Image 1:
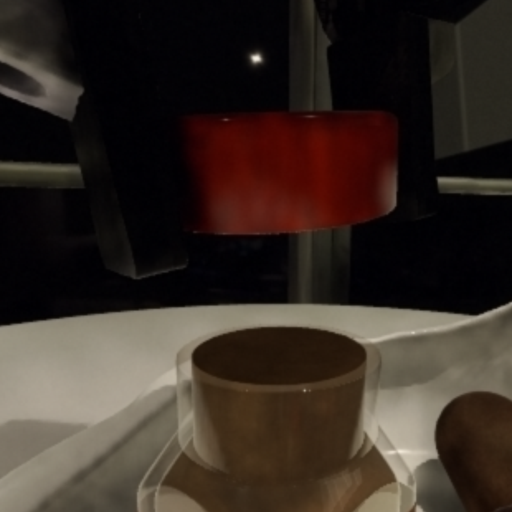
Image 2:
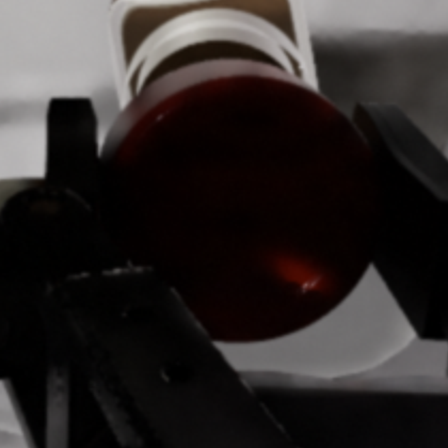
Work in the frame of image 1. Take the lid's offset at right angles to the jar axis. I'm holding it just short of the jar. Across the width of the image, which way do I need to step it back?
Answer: To the right.
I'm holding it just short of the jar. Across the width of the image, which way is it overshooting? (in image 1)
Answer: To the left.
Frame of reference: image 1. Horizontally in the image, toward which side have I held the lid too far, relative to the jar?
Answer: The left.
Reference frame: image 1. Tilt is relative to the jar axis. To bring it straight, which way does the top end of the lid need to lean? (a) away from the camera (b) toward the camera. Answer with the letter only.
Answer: a
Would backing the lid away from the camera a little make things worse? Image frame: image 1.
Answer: Yes
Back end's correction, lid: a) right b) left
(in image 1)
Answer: a
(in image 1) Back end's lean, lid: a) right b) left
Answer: b
